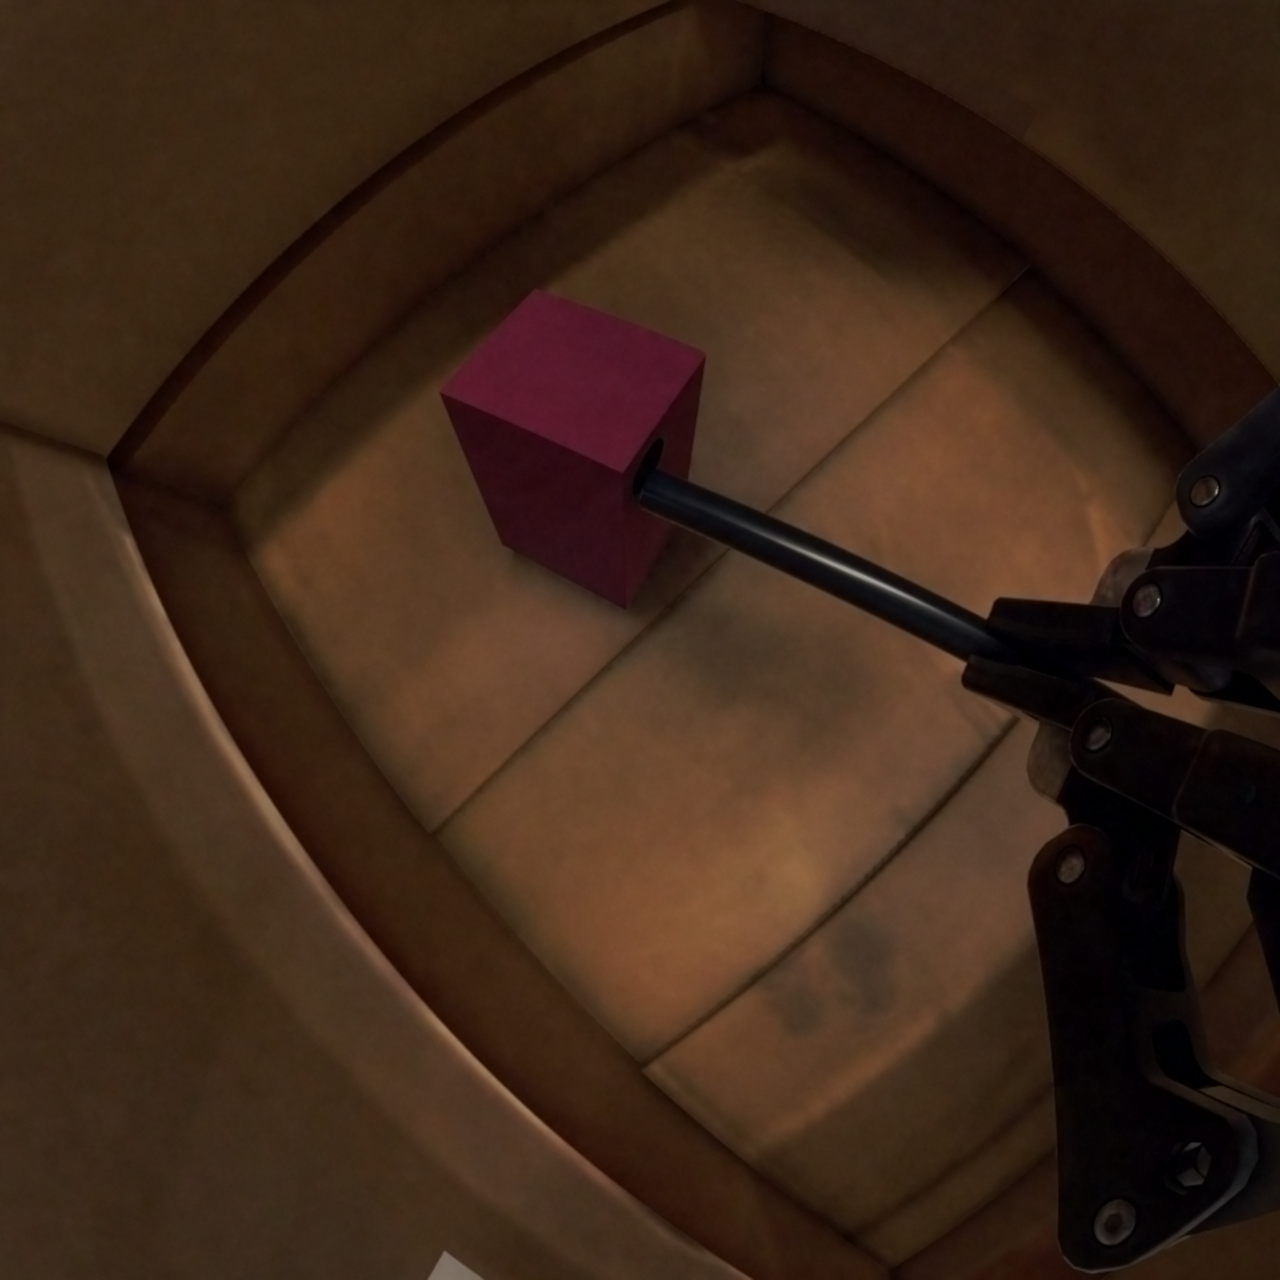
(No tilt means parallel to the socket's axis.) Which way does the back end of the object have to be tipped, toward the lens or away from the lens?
Away from the lens
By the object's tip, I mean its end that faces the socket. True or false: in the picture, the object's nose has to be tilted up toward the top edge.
True
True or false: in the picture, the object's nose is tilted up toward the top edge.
False
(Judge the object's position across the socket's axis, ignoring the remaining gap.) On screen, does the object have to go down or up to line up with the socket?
Up
